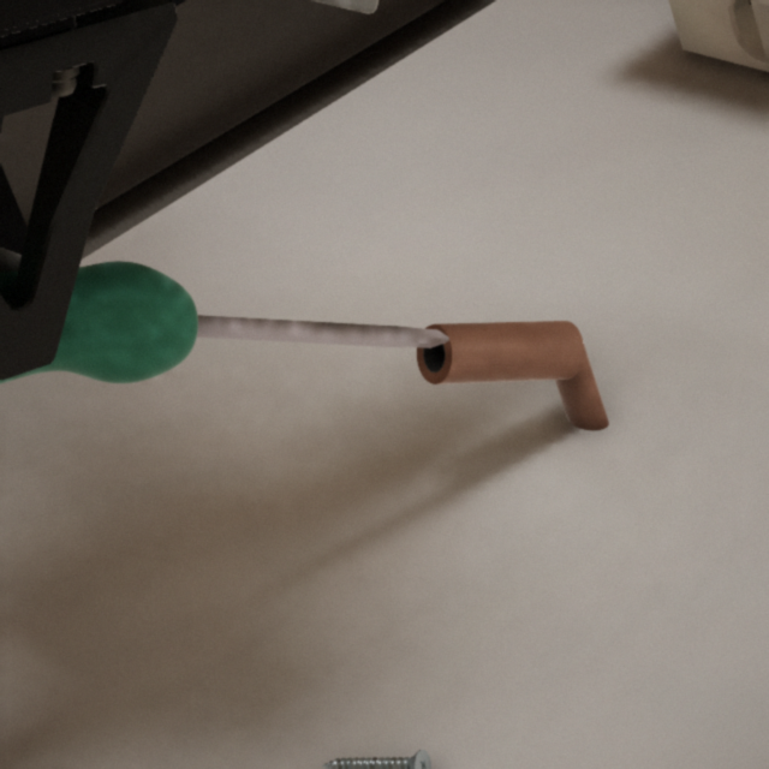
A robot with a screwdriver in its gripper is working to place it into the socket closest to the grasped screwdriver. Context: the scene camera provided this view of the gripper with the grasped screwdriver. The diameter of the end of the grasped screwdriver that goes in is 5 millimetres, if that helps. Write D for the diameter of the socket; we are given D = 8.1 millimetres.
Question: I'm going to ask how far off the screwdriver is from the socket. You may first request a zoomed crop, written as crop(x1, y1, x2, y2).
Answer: crop(310, 240, 510, 440)
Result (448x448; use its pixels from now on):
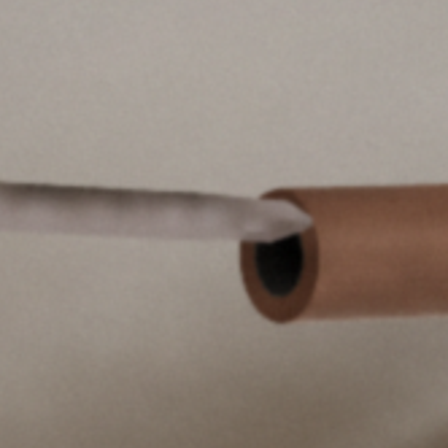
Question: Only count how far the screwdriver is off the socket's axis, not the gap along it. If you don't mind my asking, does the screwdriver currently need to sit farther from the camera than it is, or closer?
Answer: farther
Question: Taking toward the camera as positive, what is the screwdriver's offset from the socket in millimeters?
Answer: 8.3 mm
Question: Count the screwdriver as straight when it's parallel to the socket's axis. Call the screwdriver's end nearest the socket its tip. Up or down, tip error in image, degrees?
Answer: Down 3°
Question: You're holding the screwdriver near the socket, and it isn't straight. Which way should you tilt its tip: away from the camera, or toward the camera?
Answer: toward
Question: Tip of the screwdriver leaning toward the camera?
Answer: No
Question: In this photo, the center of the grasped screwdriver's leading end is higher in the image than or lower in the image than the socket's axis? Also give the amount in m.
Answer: 0.0033 m higher
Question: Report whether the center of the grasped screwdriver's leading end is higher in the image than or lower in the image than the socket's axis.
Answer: higher
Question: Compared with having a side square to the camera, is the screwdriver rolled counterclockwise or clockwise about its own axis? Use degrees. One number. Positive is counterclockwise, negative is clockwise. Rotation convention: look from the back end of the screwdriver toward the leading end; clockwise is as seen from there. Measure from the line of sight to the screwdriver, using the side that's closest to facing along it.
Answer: 18
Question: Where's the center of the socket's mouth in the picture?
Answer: [279, 256]
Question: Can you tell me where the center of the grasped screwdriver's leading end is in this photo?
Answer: [310, 223]
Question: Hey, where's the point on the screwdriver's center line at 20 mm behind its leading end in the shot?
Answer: [158, 215]
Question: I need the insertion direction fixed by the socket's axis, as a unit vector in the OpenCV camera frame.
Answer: [0.81, -0.03, 0.59]
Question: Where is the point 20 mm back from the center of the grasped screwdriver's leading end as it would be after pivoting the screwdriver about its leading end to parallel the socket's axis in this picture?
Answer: [153, 227]
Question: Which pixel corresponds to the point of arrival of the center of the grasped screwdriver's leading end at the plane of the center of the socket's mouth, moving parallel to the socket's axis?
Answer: [325, 222]
